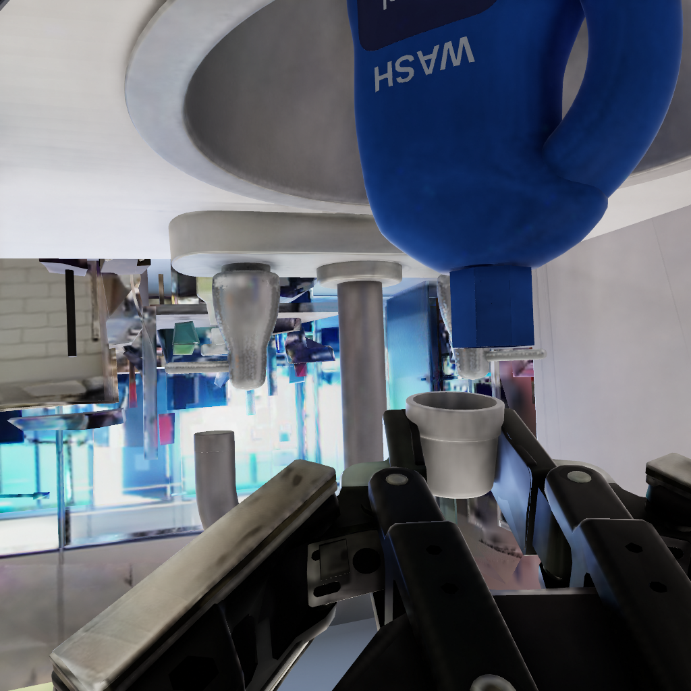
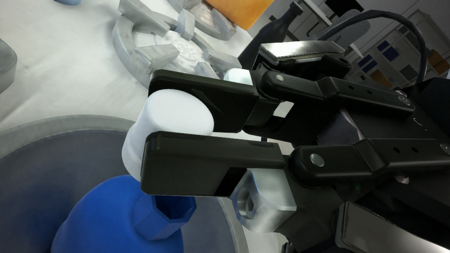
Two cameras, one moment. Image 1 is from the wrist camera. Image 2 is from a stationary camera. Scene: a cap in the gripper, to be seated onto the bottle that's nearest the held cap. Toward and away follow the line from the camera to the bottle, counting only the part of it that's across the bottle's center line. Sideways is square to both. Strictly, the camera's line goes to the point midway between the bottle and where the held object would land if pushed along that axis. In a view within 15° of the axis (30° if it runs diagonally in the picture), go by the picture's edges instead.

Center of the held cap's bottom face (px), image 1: [454, 400]
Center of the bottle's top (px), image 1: [492, 347]
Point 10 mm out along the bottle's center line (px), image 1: [494, 388]
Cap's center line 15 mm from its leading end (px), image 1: [452, 456]
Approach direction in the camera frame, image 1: [-0.04, -1.00, 0.04]
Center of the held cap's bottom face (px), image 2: [159, 157]
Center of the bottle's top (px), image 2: [174, 198]
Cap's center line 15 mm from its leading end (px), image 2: [173, 129]
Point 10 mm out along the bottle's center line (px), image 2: [187, 186]
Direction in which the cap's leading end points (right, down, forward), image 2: [-0.45, 0.66, 0.60]
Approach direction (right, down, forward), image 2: [-0.59, 0.58, 0.56]
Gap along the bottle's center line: 13 mm
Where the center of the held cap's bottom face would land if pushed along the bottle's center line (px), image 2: [144, 174]
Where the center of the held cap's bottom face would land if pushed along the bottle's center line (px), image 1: [452, 350]

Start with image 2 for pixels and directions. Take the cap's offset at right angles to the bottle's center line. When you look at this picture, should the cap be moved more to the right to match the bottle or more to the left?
right

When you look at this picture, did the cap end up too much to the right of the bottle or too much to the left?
left

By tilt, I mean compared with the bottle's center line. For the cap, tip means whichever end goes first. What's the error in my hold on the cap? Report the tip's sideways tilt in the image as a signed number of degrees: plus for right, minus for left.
9°

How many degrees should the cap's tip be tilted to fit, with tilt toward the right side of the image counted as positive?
-9°

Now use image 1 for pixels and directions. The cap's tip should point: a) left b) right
a

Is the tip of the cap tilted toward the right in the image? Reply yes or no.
yes
